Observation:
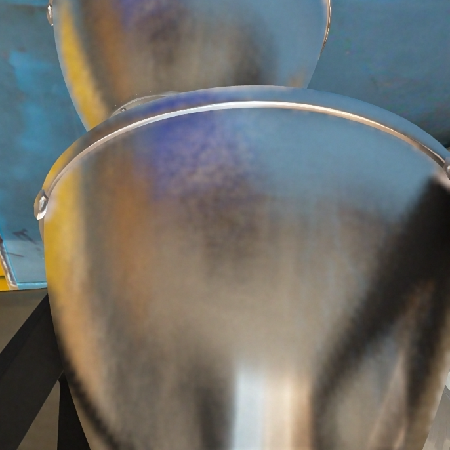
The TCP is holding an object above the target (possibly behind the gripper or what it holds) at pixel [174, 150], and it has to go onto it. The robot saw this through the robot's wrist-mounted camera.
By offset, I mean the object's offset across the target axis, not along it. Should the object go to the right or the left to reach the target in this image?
The left
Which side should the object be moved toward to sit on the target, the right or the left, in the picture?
left
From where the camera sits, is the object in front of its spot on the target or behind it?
in front
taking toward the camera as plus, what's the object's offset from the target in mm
+8.6 mm
